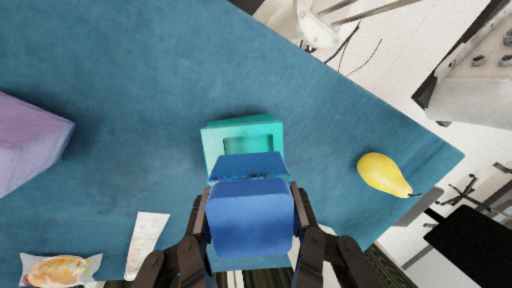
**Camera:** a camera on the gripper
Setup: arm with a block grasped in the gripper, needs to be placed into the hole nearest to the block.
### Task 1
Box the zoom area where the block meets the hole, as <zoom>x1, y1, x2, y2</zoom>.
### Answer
<zoom>170, 100, 310, 240</zoom>
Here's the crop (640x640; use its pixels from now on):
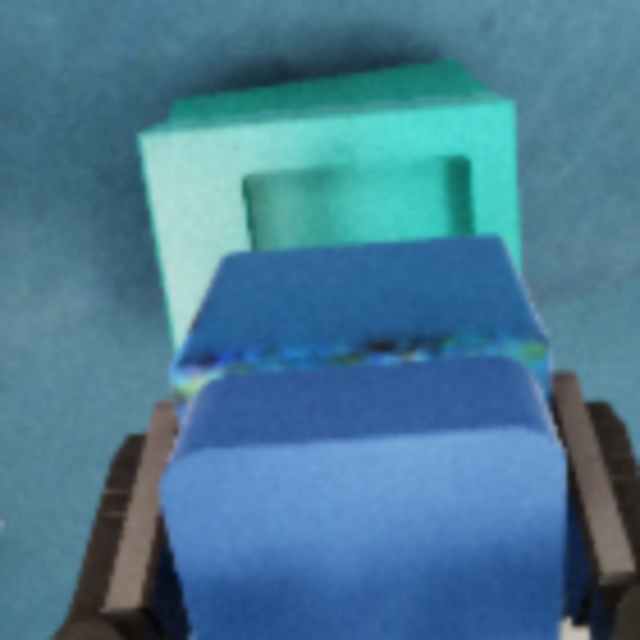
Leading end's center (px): (372, 364)
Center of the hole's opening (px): (366, 272)
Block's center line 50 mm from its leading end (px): (374, 535)
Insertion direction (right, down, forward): [-0.05, -0.23, 0.97]
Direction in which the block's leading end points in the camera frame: [-0.04, -0.37, 0.93]
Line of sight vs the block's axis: 34.8°
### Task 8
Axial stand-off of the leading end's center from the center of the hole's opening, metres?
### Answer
Unclear at this size: probably 0.0340 to 0.0550 m. A closer look would settle it.
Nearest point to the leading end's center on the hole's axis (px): (367, 327)
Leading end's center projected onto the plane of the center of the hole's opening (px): (369, 302)
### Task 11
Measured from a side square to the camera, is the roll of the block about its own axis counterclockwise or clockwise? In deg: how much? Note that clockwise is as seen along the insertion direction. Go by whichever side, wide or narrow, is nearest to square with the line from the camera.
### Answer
Counterclockwise, 3.6°
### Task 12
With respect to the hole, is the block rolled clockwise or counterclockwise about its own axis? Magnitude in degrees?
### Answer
Clockwise, 0.8°
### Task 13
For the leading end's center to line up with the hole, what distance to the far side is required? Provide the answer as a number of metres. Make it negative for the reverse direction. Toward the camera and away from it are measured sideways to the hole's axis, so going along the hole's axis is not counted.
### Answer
-0.0094
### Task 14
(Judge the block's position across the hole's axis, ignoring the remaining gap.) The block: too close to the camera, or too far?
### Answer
Too far
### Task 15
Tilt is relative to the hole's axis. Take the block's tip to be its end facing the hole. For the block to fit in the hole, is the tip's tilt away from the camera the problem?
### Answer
No
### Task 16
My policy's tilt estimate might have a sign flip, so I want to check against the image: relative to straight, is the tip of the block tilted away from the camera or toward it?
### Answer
The tip is tilted toward the camera.
